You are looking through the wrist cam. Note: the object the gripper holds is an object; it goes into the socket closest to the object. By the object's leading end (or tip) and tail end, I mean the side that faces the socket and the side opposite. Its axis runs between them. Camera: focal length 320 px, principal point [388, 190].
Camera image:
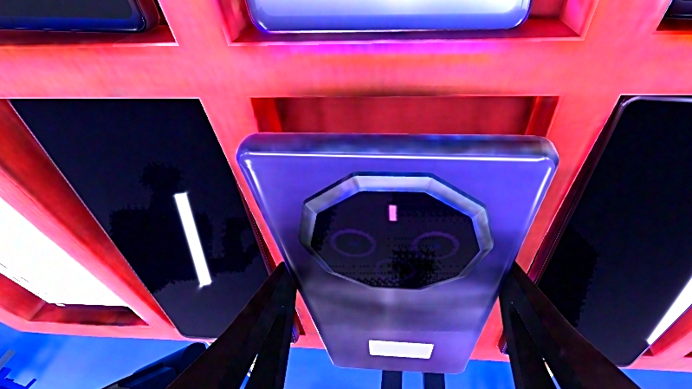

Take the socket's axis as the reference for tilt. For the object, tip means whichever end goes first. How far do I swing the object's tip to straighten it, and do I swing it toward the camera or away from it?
4°, away from the camera

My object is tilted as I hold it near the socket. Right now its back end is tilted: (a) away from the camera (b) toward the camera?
a

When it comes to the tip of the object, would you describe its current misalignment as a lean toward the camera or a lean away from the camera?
Toward

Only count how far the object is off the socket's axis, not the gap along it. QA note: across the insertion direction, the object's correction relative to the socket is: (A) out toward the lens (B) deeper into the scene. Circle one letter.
B

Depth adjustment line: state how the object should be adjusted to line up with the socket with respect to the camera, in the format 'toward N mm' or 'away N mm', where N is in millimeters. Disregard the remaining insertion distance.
away 2.3 mm
